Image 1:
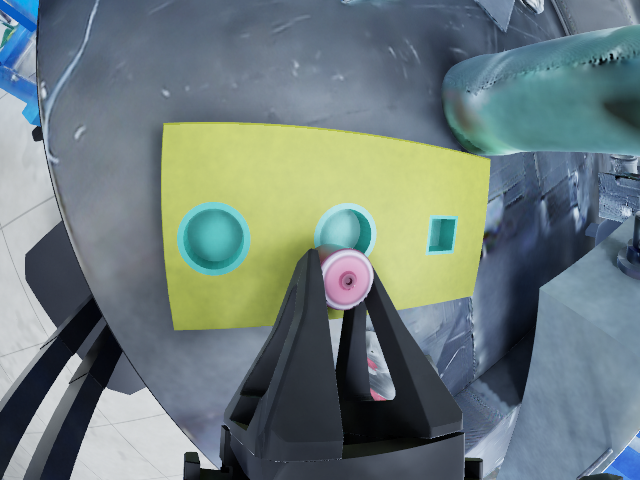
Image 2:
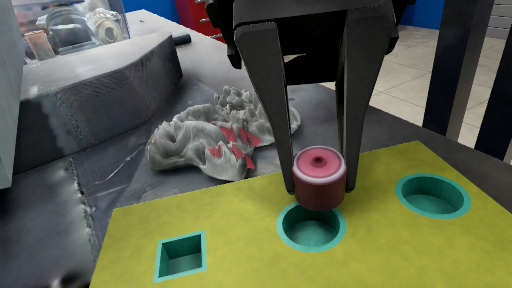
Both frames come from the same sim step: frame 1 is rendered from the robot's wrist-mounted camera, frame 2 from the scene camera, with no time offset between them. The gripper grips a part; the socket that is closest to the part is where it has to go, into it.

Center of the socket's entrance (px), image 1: (346, 236)
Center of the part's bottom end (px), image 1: (328, 271)
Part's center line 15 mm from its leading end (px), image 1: (342, 278)
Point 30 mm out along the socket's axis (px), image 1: (377, 253)
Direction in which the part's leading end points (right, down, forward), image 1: [-0.34, -0.09, 0.93]
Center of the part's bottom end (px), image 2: (319, 190)
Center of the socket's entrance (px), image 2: (310, 223)
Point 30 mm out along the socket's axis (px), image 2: (307, 172)
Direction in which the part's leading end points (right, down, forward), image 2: [0.14, 0.76, 0.64]
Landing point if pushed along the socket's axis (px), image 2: (319, 197)
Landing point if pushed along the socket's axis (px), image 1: (325, 268)
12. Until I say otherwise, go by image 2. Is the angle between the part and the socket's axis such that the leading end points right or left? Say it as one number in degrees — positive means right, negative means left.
-0.4
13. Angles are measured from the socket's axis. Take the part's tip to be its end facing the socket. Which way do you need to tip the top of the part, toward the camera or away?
away
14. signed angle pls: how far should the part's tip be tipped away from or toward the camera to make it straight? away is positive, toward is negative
-7.6°
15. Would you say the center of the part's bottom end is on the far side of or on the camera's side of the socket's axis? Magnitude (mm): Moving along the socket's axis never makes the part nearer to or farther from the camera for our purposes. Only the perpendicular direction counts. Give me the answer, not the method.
17.2 mm to the far side
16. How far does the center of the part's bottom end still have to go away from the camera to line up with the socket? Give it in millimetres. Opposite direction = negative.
-17.2
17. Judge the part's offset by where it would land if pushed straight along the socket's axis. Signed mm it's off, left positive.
-4.7 mm
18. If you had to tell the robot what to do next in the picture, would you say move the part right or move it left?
I'd say move it left.
